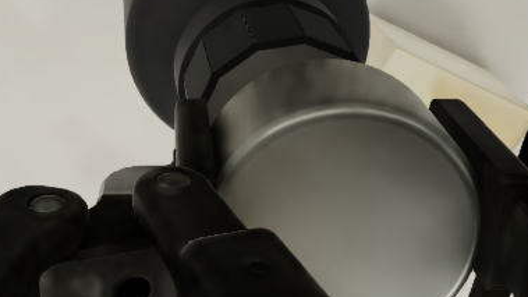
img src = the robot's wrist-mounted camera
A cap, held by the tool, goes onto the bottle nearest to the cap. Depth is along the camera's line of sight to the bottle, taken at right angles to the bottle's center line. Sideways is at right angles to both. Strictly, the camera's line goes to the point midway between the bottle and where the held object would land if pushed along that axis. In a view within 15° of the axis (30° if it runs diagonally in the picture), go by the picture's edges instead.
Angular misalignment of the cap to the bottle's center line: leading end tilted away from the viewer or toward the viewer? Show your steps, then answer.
If it were straight, the cap would be seen about 34° from end-on
It's seen about 28° from end-on
Its back end leans 34 - 28 = 6° toward the viewer, so its leading end points away from the viewer
Final answer: away

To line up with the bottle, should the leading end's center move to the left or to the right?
left

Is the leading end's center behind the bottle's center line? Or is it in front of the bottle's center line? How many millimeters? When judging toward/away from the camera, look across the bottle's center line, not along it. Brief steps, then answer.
Leading end at [321, 173], bottle at [288, 126]
Gap along the axis ≈ 18.3 mm
Pushed straight on, it lands at [300, 131]
Its miss has a component of 9.9 px away from the viewer
Scale that way ≈ 3.86 px/mm
Offset = 9.9 / 3.86 = 2.6 mm
Final answer: behind, 2.6 mm
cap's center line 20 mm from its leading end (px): [338, 224]
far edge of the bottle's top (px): [323, 199]
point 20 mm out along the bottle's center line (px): [309, 172]
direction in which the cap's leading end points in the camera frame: [0.03, -0.29, 0.96]
